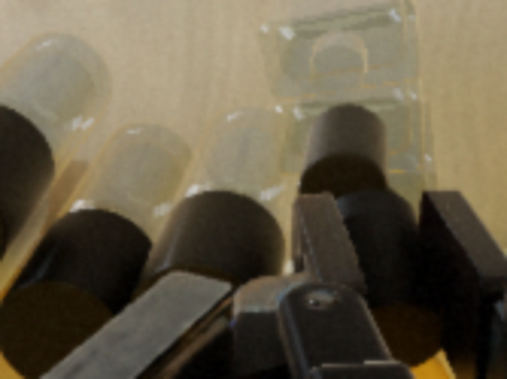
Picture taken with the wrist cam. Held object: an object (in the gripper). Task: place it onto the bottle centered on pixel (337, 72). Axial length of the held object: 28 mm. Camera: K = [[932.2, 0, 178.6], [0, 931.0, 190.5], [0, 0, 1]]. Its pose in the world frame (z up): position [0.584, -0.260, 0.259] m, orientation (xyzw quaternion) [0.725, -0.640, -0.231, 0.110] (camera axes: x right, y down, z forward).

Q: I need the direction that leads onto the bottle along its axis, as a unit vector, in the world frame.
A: [0.00, 0.00, -1.00]
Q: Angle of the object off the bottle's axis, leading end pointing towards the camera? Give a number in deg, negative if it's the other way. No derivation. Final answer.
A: 15
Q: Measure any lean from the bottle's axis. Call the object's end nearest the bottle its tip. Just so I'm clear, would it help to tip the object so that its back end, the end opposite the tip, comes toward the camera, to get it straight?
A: Yes
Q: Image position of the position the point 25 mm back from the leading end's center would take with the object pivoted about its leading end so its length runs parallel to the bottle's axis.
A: [362, 299]
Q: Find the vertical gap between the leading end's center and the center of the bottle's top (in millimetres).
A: 38.1 mm
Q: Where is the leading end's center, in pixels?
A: [365, 226]
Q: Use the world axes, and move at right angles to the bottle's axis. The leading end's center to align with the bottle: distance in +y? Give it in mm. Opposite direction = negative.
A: 9.7
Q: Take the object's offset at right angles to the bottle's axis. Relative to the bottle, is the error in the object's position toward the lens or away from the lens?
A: Away from the lens
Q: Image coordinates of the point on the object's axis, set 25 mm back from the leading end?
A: [389, 329]
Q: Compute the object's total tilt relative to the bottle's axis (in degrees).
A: 19°
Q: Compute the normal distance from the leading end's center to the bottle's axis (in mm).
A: 18.7 mm
